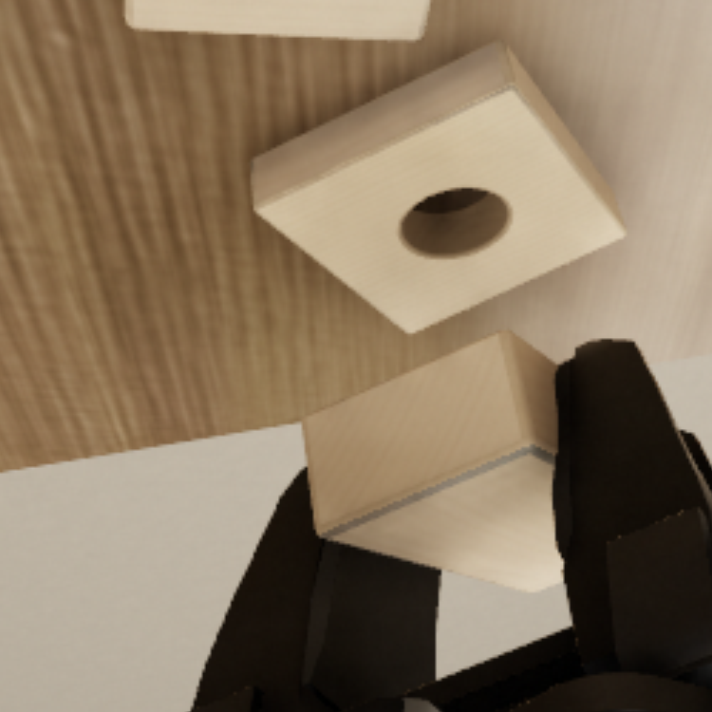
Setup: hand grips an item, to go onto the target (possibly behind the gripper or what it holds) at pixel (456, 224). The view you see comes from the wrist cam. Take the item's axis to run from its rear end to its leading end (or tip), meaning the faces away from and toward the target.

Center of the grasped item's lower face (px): (506, 426)
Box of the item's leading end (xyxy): [294, 316, 663, 506]
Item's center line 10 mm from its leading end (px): (522, 492)
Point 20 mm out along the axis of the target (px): (478, 329)
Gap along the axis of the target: 34 mm
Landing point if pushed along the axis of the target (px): (465, 241)
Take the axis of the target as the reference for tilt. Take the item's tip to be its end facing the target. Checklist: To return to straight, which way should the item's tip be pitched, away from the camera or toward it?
The tip should be pitched 5° away from the camera.
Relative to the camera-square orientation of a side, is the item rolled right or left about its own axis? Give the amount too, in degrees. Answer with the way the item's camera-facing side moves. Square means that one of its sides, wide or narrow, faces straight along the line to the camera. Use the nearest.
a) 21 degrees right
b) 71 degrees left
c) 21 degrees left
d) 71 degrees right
c
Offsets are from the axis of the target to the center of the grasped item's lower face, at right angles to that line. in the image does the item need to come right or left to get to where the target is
left
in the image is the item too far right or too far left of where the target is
too far right
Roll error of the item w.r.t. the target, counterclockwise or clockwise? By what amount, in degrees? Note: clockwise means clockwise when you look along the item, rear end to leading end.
1 degree counterclockwise
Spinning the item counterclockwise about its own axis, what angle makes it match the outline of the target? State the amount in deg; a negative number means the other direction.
-1
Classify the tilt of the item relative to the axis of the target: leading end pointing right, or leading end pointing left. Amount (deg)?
1 degree left
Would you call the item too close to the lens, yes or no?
No
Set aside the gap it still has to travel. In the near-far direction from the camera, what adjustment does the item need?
Move it nearer the camera.
